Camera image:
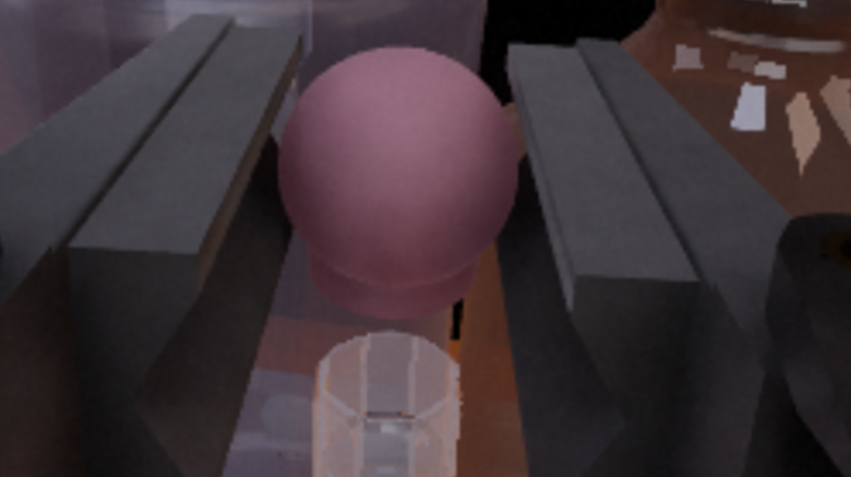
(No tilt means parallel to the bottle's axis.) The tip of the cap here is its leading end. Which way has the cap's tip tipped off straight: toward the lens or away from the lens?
Away from the lens, by 4°.
